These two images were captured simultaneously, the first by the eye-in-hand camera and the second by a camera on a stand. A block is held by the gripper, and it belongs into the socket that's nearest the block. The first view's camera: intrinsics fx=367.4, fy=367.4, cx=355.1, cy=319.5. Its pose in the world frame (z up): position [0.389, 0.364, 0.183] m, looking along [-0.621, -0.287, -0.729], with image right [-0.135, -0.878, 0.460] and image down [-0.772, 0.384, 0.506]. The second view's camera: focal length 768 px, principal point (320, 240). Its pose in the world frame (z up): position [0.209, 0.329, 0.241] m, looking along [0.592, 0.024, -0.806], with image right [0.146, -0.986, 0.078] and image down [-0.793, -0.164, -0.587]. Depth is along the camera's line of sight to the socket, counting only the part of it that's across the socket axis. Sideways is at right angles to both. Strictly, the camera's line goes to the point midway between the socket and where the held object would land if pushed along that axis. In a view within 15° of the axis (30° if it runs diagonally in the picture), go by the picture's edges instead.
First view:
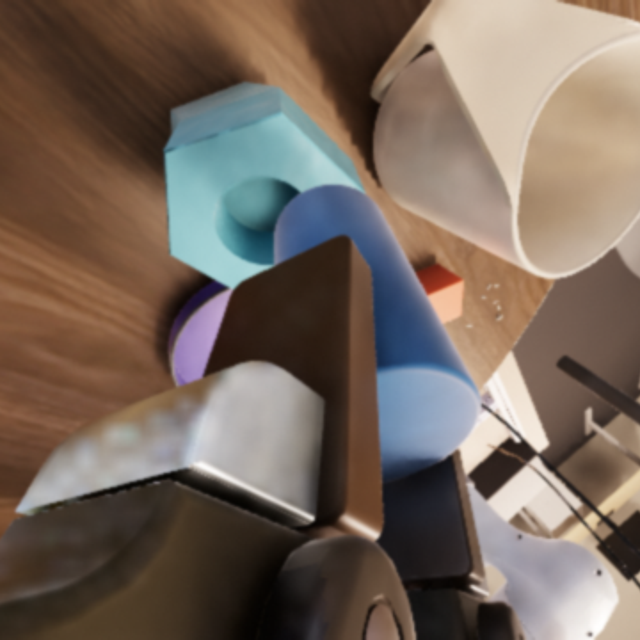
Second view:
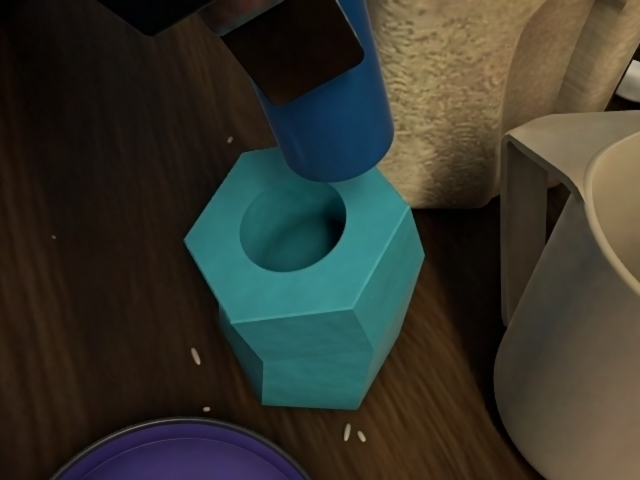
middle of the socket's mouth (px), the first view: (265, 224)
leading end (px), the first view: (331, 238)
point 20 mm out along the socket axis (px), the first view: (265, 260)
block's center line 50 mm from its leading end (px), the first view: (370, 386)
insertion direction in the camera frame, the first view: [-0.17, -0.69, 0.70]
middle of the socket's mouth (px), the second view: (292, 223)
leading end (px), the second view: (338, 139)
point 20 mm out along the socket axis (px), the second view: (270, 183)
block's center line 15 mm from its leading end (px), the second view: (324, 97)
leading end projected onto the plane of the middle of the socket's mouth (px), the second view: (361, 198)
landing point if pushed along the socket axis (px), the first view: (321, 192)

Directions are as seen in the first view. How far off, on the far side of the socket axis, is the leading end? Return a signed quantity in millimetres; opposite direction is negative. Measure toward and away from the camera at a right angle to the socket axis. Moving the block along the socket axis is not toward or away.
-10.2

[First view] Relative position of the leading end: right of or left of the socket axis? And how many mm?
right, 18.4 mm

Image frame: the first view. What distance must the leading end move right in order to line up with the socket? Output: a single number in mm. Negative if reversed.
-18.4

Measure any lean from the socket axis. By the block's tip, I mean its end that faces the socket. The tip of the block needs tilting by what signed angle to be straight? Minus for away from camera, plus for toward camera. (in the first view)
+4°
